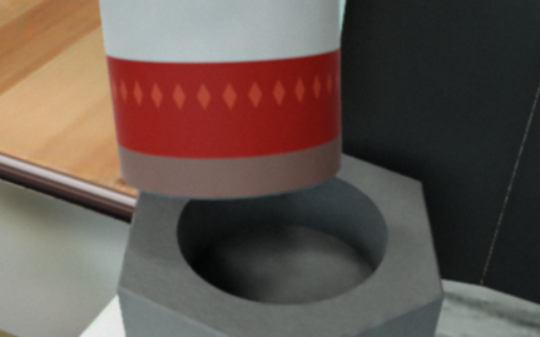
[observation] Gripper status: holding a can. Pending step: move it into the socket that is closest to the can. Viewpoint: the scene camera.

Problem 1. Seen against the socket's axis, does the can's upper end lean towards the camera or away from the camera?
Away

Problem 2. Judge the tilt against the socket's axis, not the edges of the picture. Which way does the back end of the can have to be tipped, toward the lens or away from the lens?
Toward the lens
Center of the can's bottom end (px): [233, 170]
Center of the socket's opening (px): [283, 228]
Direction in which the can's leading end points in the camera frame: [0.01, 0.91, 0.41]
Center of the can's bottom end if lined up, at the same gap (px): [285, 172]
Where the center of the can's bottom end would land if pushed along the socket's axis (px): [234, 226]
